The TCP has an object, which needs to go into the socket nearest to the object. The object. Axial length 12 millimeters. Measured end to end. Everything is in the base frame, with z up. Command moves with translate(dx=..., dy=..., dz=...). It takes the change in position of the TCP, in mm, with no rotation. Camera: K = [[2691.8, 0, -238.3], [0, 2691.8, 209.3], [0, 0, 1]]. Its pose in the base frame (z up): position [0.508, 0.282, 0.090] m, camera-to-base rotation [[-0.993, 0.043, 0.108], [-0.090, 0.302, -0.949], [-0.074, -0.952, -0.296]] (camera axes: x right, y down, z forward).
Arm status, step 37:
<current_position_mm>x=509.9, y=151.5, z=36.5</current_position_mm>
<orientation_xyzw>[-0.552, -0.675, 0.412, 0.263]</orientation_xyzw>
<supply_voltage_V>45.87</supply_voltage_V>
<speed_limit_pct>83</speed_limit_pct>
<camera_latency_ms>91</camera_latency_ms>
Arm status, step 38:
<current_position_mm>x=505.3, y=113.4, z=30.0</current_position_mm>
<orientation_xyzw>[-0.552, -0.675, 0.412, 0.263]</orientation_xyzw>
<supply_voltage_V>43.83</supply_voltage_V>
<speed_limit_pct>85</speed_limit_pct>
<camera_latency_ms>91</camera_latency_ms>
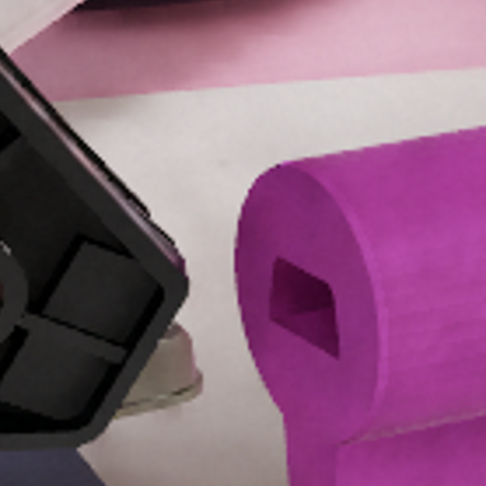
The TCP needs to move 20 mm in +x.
translate(dx=20.0, dy=0.0, dz=0.0)
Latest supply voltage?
43.83 V
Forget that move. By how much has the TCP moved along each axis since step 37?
x=-4.6, y=-38.1, z=-6.5
